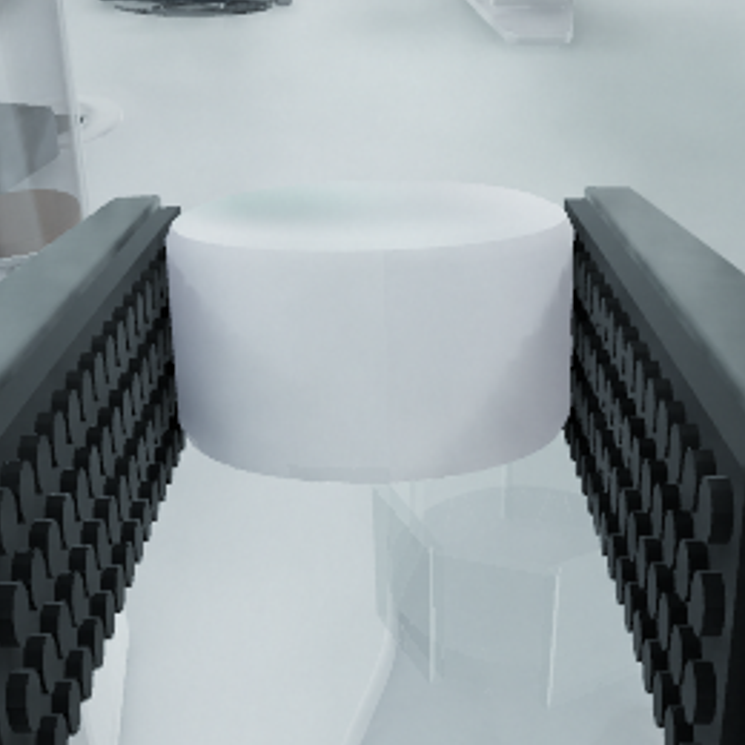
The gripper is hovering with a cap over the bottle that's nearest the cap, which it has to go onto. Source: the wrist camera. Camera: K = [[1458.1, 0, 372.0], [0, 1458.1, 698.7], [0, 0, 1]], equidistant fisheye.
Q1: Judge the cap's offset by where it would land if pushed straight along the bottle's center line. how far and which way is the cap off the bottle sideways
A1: 13.5 mm left

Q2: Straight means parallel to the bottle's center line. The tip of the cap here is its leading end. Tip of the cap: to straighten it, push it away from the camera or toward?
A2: Away

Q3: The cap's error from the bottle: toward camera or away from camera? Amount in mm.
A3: Toward camera, 1.0 mm.

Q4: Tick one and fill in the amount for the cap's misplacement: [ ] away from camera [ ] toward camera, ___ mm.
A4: Toward camera, 1.0 mm

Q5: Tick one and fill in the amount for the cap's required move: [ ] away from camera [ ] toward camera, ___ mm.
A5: Away from camera, 1.0 mm
